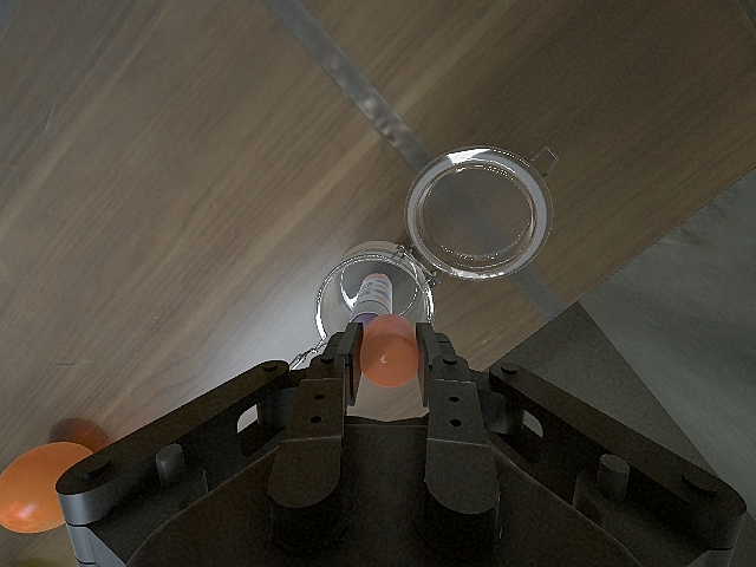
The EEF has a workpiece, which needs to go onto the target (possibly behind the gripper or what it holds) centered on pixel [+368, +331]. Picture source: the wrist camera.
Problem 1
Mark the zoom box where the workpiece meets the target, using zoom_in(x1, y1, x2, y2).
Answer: zoom_in(320, 270, 470, 420)
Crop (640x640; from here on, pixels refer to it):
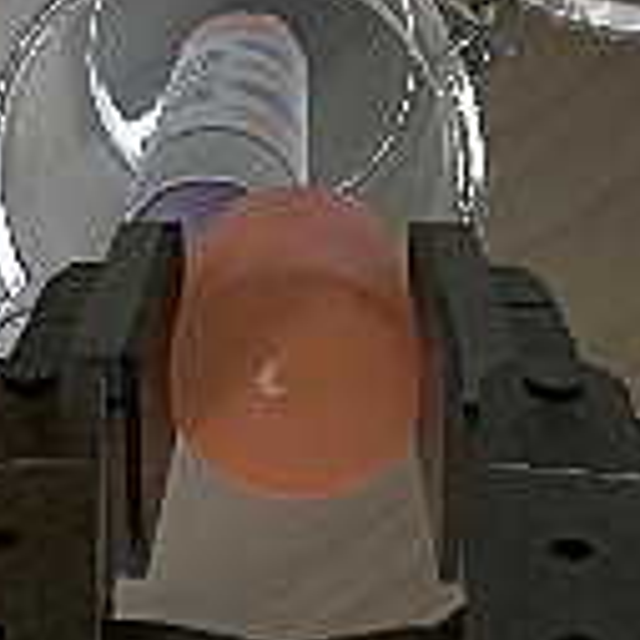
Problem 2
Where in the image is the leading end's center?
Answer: [297, 290]
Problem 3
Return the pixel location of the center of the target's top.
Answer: [206, 260]
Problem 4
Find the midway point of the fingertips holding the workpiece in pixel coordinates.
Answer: [296, 325]
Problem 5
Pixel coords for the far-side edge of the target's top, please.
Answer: [197, 344]
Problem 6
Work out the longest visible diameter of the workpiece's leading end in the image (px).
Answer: 225
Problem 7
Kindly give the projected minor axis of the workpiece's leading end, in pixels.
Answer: 206
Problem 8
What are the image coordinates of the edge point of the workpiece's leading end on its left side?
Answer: [185, 277]
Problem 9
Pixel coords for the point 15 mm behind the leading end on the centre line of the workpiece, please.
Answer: [295, 347]
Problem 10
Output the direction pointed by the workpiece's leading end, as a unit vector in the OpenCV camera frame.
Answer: [0.05, -0.25, 0.97]
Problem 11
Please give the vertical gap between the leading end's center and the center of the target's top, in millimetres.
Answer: 18.8
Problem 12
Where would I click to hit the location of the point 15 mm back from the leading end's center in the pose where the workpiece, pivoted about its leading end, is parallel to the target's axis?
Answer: [295, 346]
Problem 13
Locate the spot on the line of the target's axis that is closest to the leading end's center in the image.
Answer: [194, 320]
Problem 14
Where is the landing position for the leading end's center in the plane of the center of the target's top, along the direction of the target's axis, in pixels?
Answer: [298, 232]
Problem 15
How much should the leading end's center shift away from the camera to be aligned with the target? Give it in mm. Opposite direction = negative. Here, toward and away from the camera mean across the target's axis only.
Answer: +5.4
